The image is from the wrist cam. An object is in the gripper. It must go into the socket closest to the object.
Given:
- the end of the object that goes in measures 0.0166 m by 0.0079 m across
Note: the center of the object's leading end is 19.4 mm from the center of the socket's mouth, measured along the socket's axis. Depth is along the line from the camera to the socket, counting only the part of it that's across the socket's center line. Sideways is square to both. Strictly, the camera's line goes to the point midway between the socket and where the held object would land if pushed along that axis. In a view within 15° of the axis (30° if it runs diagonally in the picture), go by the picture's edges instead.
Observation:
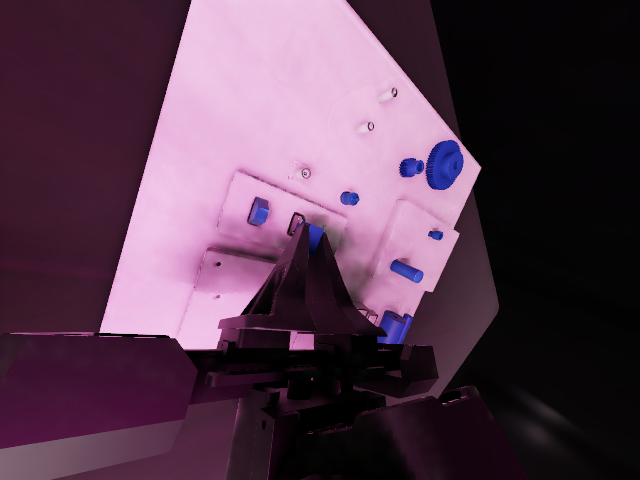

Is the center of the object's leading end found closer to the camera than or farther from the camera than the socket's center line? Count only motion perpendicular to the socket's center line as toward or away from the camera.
closer

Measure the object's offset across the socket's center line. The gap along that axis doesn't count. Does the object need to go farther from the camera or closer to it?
Farther from the camera, by 4 mm.

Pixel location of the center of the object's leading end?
[298, 233]

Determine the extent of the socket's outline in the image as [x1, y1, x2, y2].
[289, 215, 303, 234]

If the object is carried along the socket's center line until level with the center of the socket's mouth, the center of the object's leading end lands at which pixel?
[290, 228]

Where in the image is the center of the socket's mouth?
[296, 225]

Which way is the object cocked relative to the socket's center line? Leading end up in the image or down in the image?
down

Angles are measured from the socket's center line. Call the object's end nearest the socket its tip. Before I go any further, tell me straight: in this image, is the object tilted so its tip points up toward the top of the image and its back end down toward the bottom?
No

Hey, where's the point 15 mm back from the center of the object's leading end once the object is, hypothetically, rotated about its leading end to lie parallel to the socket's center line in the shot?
[305, 238]

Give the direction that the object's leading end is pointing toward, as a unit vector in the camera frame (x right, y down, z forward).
[-0.48, -0.22, 0.85]

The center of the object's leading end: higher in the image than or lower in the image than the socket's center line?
lower

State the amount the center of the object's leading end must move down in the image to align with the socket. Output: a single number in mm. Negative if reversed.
-5
